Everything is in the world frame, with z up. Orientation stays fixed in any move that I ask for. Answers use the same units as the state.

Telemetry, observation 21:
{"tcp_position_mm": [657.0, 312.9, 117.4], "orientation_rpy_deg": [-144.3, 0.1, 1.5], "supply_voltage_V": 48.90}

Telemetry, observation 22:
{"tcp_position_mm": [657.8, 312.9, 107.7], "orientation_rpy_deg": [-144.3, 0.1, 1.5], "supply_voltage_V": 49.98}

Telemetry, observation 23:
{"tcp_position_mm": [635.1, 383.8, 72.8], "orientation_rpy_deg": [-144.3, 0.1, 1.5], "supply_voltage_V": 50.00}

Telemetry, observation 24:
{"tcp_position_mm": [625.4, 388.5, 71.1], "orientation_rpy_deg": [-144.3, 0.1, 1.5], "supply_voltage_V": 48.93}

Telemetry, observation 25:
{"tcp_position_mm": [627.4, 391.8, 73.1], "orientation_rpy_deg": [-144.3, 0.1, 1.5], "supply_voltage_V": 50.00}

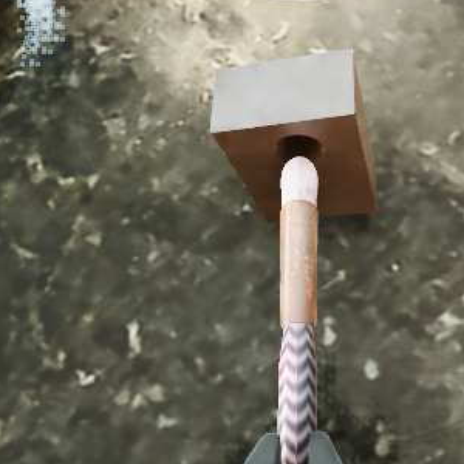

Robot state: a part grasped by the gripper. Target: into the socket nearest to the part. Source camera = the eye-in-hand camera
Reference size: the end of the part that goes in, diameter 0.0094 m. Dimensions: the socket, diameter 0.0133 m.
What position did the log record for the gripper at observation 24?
[625.4, 388.5, 71.1]
